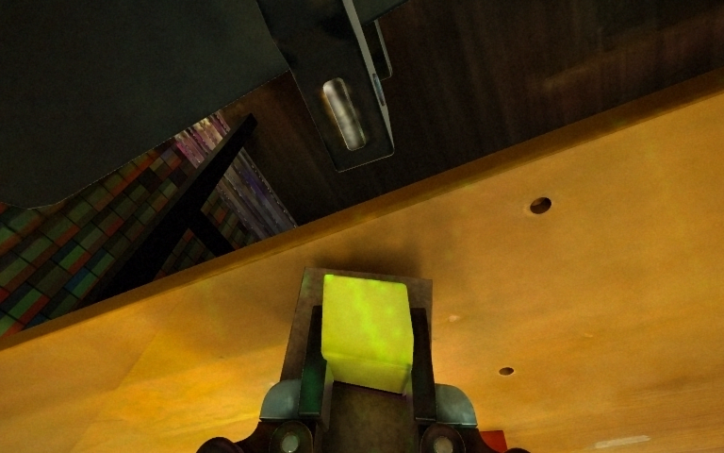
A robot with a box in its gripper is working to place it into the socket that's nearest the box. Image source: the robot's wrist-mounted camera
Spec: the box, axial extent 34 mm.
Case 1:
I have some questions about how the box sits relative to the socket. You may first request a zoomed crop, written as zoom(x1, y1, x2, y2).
zoom(280, 250, 460, 430)
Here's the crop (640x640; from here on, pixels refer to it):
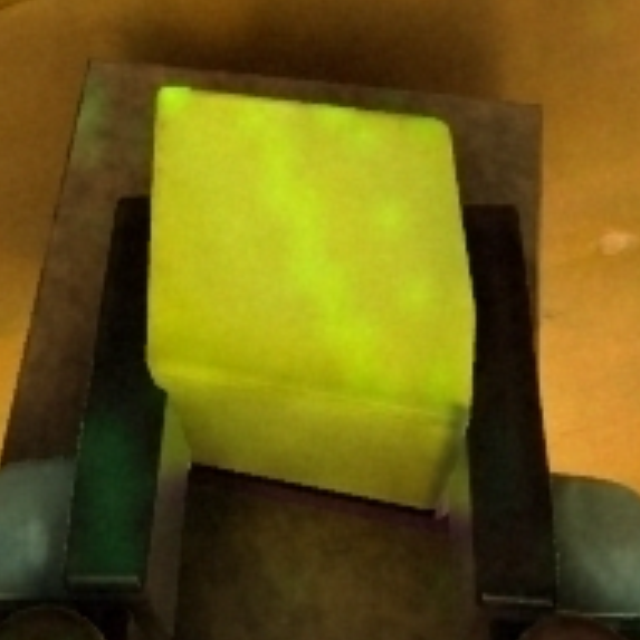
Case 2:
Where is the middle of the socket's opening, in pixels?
(310, 356)
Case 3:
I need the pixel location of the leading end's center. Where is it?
(305, 356)
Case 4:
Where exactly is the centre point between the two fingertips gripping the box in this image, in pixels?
(316, 233)
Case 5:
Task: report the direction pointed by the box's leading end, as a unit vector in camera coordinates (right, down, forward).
[0.02, 0.59, 0.81]
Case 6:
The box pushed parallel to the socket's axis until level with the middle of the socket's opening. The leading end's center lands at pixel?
(305, 358)
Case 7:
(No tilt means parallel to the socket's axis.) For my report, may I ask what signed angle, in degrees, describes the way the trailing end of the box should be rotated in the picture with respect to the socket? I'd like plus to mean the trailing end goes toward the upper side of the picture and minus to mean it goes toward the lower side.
-4°
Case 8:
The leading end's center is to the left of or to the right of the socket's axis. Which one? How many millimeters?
Left, 1 mm
